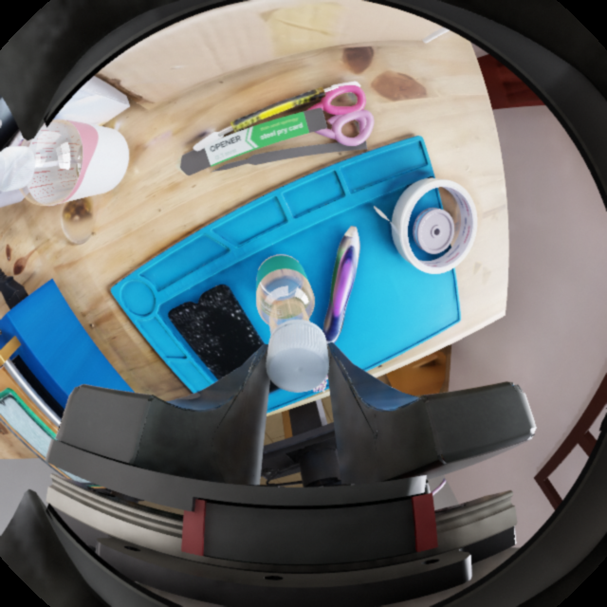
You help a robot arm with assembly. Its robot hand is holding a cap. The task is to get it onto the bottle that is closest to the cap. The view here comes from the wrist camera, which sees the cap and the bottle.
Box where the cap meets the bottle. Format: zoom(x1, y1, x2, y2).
zoom(230, 260, 360, 390)
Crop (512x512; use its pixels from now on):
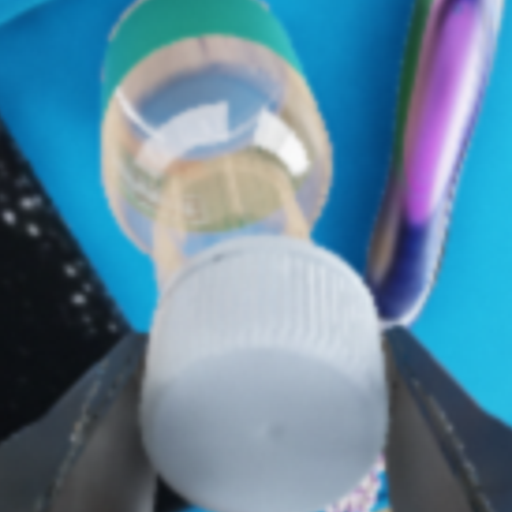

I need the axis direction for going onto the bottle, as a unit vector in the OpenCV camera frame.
[-0.15, -0.45, 0.88]

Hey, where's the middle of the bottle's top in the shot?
(240, 283)

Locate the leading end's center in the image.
(265, 332)

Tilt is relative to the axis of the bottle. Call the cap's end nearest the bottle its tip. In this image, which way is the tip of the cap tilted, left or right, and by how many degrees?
Right, 8 degrees

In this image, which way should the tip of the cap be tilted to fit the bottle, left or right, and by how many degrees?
Left, 8 degrees

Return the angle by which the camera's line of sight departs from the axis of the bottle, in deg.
33

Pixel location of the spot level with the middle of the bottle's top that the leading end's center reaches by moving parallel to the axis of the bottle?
(248, 256)

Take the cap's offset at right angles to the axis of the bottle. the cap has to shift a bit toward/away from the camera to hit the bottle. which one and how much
away, 4.7 mm

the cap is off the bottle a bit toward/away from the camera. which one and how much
toward, 4.7 mm

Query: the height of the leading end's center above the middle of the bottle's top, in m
0.0208

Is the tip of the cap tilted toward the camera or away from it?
away

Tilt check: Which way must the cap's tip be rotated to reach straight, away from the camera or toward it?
The tip must be rotated 3° toward the camera.
